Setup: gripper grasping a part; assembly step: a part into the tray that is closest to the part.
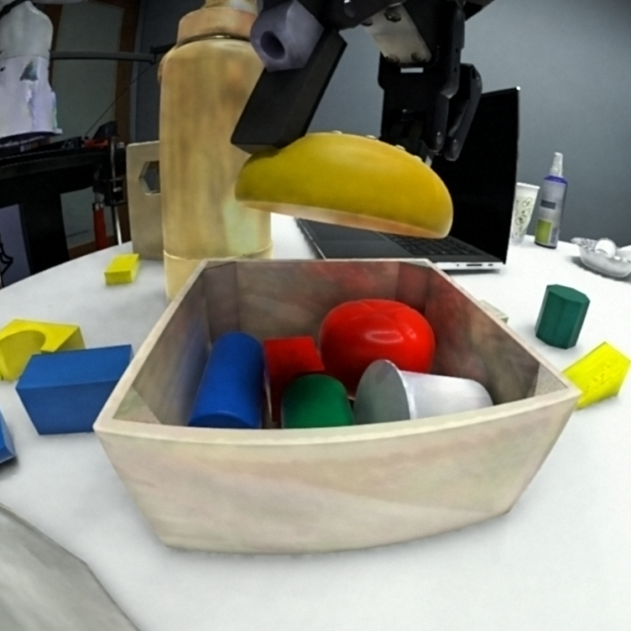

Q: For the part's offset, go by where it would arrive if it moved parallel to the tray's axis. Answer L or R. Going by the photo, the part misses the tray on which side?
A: L

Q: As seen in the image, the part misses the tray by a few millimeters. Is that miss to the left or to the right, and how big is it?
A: To the left, 0.7 mm

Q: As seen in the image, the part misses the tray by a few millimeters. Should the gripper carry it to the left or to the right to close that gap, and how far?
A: To the right, 0.7 mm

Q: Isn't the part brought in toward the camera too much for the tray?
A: Yes

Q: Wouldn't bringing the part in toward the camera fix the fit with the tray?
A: No

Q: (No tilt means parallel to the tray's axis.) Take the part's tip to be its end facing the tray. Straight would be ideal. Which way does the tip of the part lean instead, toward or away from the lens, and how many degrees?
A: Toward the lens, 14°

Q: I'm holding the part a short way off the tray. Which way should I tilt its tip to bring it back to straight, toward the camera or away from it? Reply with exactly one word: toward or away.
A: away

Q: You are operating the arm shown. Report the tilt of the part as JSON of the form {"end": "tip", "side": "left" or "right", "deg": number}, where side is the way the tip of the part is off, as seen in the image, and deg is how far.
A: {"end": "tip", "side": "left", "deg": 6}

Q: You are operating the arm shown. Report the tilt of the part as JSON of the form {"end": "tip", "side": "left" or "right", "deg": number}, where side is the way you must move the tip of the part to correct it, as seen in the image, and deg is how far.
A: {"end": "tip", "side": "right", "deg": 6}
